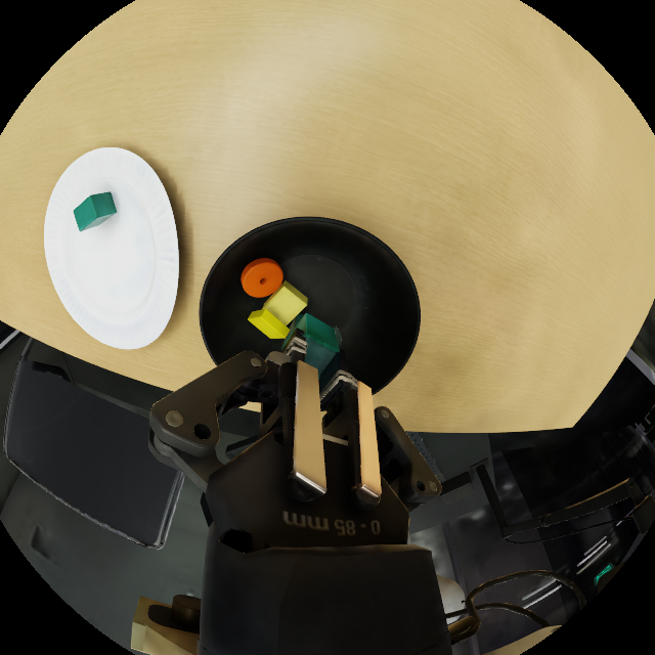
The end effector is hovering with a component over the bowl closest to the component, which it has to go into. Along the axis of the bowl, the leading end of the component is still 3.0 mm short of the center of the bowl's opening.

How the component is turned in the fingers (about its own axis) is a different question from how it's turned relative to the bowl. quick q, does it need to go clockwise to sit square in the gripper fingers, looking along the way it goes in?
no
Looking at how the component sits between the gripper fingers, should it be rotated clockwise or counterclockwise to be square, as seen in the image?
Counterclockwise
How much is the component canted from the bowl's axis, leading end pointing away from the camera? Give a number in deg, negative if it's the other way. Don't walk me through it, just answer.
1
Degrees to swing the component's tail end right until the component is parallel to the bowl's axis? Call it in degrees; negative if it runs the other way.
-2
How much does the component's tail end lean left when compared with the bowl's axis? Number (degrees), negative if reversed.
-2
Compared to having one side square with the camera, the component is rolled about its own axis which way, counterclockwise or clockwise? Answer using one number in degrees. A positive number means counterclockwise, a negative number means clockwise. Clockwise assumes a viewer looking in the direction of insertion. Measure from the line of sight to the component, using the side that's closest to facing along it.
-35
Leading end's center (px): (309, 337)
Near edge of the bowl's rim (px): (314, 220)
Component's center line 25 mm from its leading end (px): (309, 357)
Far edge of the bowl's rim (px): (307, 410)
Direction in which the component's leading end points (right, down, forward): [-0.08, -0.50, 0.86]
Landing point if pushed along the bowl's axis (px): (309, 335)
